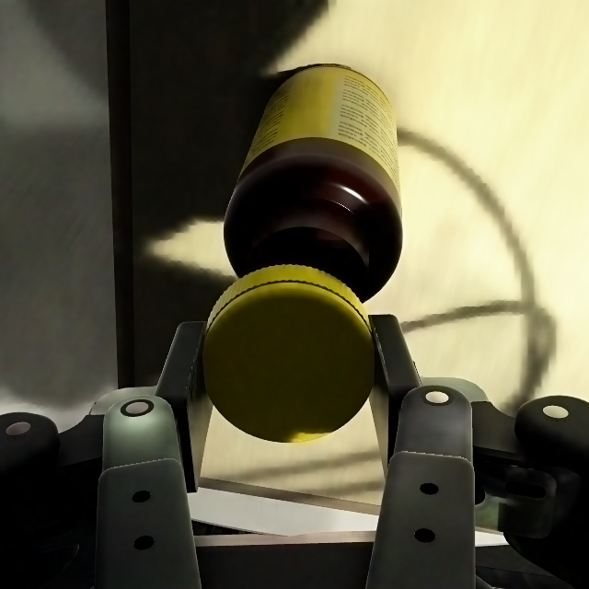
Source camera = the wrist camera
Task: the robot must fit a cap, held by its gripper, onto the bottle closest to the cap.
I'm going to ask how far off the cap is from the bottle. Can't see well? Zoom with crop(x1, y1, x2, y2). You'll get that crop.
crop(150, 90, 500, 440)
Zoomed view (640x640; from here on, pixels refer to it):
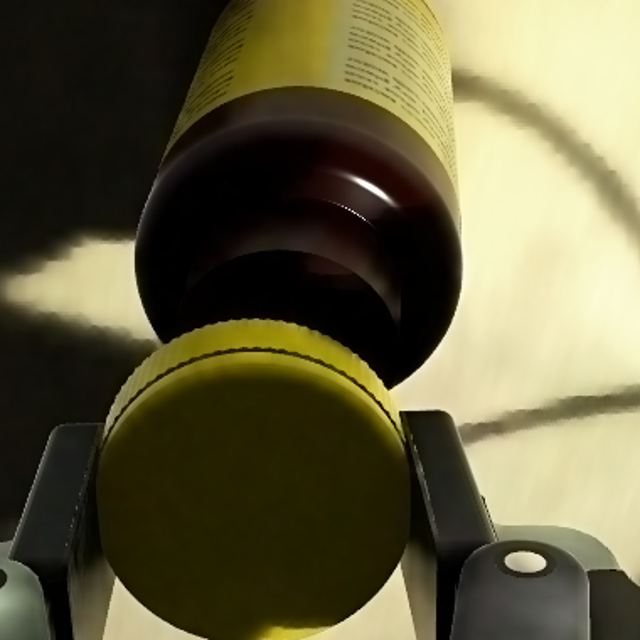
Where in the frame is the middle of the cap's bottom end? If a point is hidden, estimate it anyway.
[253, 460]
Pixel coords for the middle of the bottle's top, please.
[285, 350]
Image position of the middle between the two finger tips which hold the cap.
[255, 479]
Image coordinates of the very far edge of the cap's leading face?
[235, 590]
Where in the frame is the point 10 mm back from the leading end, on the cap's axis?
[254, 496]
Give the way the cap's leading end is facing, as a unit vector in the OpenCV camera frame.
[-0.01, -0.38, 0.92]
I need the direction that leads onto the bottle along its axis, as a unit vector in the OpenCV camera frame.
[0.10, -0.56, 0.82]
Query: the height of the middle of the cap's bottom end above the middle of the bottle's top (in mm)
17.7 mm
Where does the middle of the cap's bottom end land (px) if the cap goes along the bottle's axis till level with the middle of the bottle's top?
[266, 384]
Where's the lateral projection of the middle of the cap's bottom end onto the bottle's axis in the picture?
[273, 425]
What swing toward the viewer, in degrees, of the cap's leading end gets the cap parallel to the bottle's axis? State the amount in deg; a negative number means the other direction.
+13
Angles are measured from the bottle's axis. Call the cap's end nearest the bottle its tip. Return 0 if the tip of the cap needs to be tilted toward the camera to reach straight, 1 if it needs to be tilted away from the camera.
0
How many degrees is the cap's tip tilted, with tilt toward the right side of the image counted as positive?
-4°
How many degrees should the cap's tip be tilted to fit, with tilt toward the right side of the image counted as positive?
4°
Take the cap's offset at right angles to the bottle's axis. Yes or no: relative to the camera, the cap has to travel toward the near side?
Yes
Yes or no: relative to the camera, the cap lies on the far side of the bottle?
Yes
